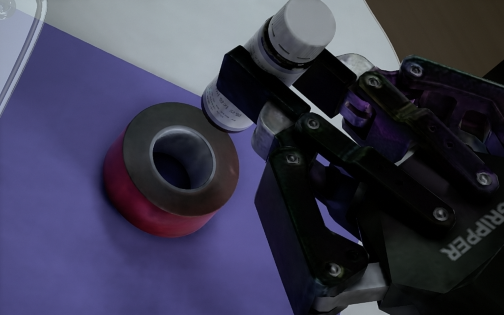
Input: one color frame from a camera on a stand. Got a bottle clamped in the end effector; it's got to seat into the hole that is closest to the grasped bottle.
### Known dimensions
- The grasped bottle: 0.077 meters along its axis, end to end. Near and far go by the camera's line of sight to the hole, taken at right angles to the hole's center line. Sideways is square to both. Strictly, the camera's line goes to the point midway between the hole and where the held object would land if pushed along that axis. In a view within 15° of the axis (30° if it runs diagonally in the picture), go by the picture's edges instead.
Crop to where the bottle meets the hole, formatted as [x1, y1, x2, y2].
[130, 0, 360, 230]
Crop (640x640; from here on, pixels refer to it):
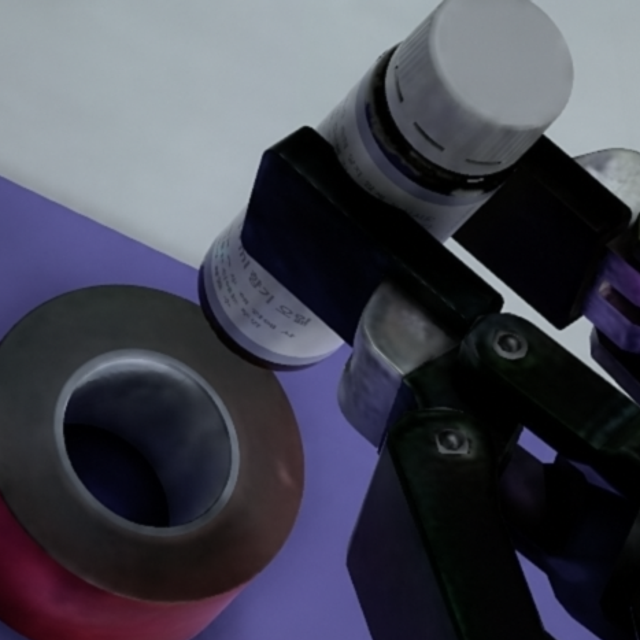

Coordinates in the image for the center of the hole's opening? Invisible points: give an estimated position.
[149, 441]

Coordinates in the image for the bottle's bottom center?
[269, 301]

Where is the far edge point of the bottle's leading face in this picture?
[314, 253]

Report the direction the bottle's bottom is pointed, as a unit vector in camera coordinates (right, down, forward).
[-0.41, 0.39, 0.83]

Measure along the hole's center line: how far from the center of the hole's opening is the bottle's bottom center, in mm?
33.1 mm

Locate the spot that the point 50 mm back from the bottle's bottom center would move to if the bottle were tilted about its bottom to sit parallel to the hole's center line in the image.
[415, 146]

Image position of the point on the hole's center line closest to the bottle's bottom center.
[235, 350]

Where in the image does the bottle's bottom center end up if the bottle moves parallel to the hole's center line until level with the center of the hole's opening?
[181, 393]

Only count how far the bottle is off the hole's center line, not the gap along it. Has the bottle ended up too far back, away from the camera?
Yes

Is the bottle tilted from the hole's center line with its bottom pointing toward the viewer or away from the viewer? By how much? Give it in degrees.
away, 0.1°
